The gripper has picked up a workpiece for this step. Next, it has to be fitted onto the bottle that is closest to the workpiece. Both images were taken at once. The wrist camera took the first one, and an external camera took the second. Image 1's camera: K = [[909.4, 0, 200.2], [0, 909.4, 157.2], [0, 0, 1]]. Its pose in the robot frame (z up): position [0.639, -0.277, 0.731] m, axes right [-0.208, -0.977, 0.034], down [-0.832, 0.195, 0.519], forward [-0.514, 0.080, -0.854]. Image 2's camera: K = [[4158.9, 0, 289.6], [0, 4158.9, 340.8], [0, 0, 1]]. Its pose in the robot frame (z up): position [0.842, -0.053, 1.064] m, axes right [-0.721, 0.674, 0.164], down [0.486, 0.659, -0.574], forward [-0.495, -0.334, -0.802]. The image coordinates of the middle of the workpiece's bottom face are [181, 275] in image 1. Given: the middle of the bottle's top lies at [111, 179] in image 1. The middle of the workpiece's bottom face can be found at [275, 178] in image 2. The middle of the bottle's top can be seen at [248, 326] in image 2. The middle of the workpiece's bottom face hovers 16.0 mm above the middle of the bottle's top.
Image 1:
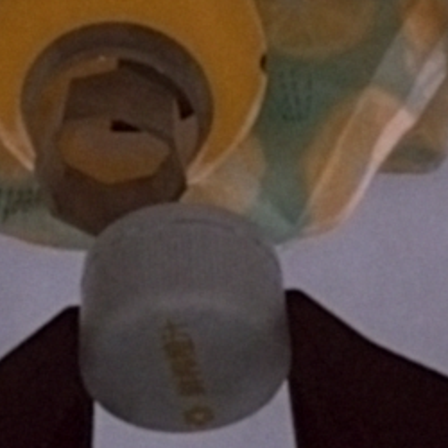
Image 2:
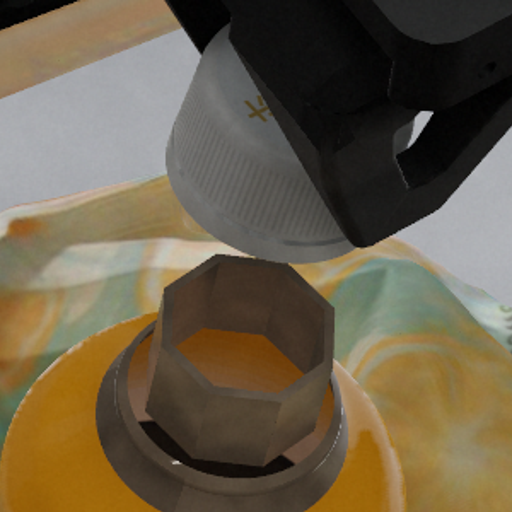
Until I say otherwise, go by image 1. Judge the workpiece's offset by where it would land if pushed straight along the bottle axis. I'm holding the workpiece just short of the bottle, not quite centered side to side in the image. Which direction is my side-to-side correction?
Leftward.
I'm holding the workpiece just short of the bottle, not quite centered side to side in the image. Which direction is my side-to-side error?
Rightward.
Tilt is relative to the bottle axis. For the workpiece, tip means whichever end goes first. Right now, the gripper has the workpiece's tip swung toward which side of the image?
Left
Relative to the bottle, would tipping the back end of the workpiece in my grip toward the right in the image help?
No
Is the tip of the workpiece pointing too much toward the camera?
Yes
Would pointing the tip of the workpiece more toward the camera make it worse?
Yes
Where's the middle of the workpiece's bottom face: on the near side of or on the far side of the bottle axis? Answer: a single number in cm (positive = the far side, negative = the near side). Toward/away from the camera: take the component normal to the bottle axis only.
0.74
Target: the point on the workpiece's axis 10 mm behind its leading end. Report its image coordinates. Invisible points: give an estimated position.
[183, 324]
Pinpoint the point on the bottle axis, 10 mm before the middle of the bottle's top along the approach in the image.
[107, 213]
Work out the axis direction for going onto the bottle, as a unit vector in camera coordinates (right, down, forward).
[-0.03, -0.52, 0.85]
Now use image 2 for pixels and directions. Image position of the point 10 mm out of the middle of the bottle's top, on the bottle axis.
[260, 284]
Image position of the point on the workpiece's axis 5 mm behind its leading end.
[284, 154]
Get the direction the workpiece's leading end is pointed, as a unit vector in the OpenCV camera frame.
[-0.25, 0.63, 0.74]
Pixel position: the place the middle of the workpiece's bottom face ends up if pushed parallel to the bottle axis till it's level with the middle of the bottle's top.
[256, 247]
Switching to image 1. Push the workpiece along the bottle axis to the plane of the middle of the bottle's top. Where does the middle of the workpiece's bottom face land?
[179, 217]
